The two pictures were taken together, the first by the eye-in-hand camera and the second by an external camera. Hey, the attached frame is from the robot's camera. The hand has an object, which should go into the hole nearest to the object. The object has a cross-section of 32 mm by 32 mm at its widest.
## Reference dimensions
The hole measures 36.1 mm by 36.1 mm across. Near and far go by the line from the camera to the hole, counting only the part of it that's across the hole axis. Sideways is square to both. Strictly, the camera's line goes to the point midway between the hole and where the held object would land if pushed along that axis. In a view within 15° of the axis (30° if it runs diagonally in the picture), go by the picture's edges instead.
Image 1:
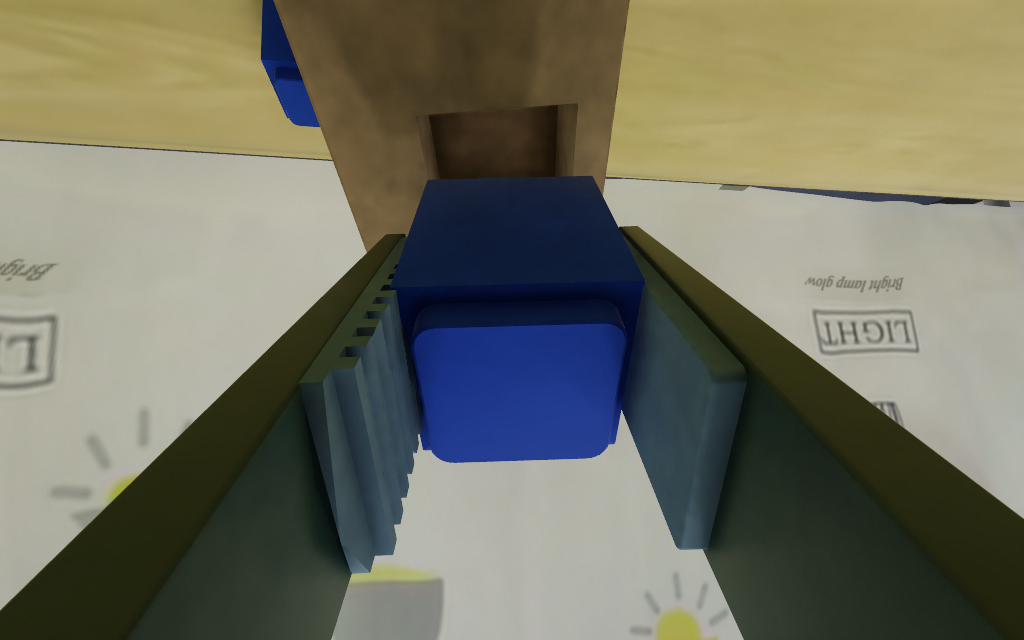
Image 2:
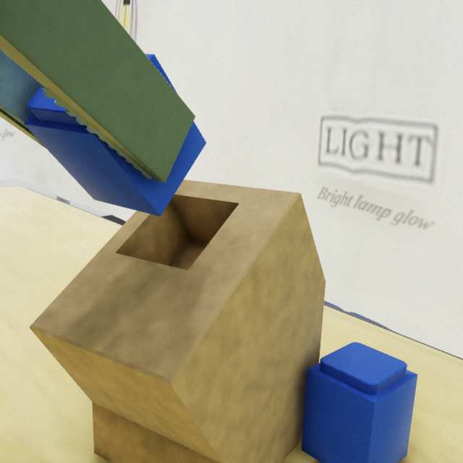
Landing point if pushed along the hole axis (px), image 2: (176, 227)

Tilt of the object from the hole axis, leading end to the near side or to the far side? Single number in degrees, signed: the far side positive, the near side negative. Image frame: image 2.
10.5
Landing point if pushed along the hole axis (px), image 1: (502, 181)

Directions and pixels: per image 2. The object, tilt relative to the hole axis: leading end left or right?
Right

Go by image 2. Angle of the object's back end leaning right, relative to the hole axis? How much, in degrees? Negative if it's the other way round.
-8.6
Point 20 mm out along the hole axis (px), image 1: (508, 231)
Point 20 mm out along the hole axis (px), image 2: (157, 187)
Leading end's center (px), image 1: (511, 251)
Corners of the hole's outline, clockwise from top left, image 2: (168, 193), (239, 203), (187, 270), (115, 252)
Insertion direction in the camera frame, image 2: [0.30, 0.73, 0.61]
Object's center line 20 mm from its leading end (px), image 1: (514, 304)
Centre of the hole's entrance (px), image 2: (177, 228)
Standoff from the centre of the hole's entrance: 2.67 cm

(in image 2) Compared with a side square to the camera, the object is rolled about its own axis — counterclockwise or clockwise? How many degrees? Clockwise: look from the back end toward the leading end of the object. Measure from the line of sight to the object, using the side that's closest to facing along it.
Counterclockwise, 30.0 degrees
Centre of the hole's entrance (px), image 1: (501, 181)
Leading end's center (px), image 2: (149, 171)

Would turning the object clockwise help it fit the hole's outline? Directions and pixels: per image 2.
No.
